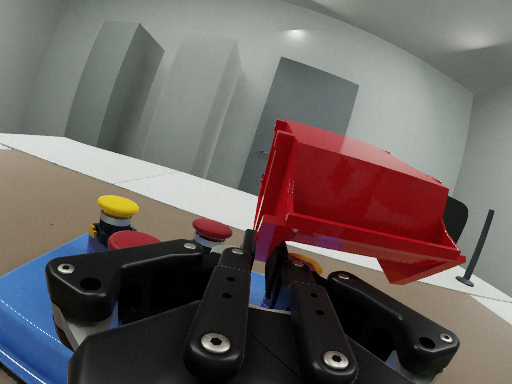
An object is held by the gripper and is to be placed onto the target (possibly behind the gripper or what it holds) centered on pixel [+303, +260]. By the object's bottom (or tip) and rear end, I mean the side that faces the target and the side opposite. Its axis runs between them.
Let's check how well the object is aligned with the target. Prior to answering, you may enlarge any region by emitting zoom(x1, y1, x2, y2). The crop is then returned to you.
zoom(230, 100, 490, 360)
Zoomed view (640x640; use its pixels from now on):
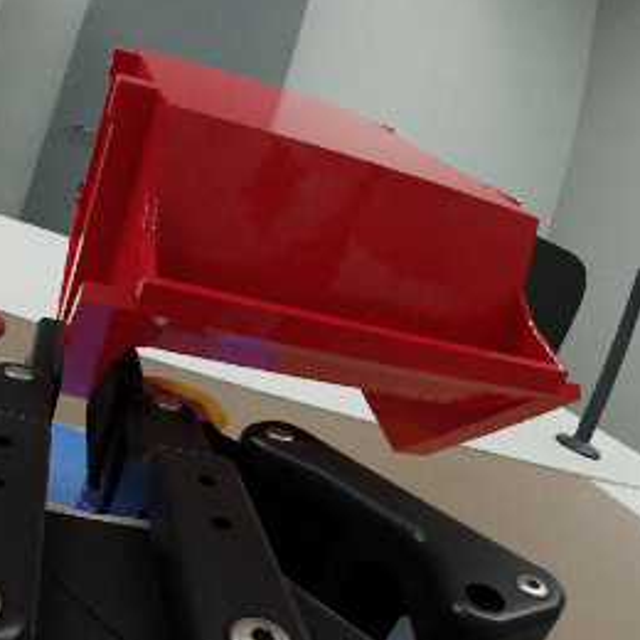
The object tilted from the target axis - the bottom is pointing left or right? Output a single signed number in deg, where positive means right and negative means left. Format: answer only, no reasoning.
0
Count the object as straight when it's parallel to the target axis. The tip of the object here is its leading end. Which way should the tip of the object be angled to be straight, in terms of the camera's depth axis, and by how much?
Toward the camera, 14°
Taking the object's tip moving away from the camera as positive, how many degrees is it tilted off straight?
14°
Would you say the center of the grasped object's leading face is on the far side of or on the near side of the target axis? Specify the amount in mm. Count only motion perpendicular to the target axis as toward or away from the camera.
Can't tell exactly from this view: somewhere between 3 mm to the near side and 10 mm to the far side. A closer look or another angle would help.
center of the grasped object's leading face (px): (217,307)
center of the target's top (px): (181,395)
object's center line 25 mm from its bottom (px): (239,243)
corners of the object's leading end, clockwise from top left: (74,206), (303,261), (425,458), (42,392)
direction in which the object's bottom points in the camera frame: [-0.22, 0.91, 0.35]
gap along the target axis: 34 mm
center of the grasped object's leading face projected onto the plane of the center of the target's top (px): (184,393)
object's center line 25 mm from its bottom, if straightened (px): (241,240)
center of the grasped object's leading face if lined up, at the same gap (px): (214,308)
